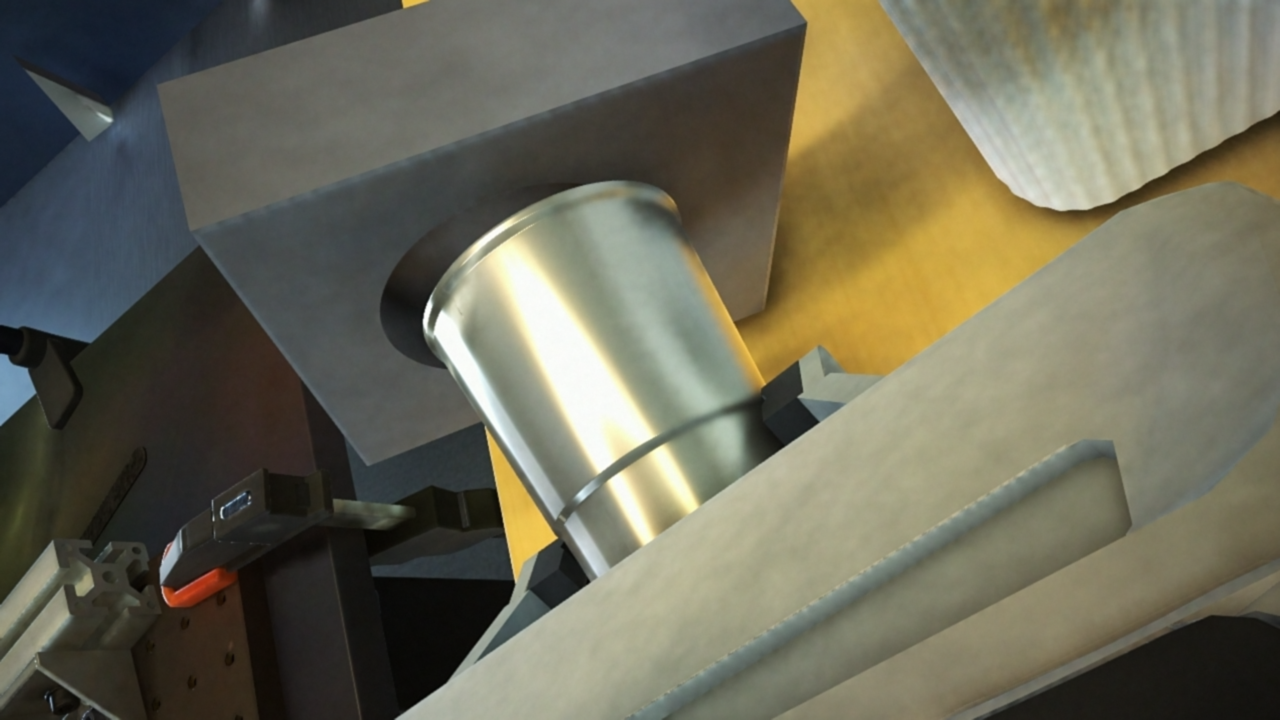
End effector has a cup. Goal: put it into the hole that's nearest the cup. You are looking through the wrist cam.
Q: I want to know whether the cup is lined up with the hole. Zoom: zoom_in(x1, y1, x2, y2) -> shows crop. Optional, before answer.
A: zoom_in(190, 0, 850, 660)
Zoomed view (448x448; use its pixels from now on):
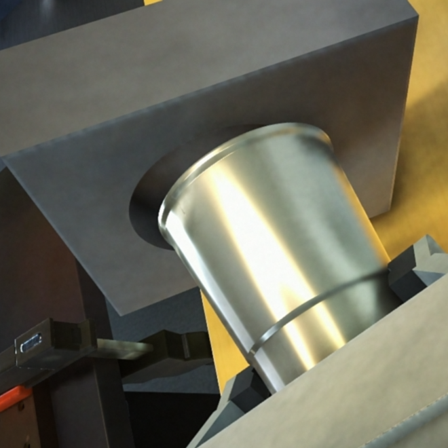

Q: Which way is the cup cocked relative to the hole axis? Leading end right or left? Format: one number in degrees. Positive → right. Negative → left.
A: -4.5

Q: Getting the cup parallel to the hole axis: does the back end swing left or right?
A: Left

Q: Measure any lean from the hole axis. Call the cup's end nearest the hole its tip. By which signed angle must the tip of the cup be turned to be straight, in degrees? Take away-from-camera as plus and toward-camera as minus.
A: +6.0°

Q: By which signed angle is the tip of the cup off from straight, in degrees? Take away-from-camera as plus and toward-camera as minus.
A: -6.0°

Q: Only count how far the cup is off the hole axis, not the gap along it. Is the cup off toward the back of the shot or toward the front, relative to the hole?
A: Toward the front

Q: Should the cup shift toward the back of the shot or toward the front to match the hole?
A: Toward the back
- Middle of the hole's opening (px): (223, 194)
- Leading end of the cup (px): (247, 189)
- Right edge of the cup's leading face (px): (330, 145)
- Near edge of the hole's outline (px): (195, 136)
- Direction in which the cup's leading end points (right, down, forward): [-0.48, -0.80, 0.37]
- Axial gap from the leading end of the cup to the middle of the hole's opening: 11 mm
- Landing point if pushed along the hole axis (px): (236, 165)
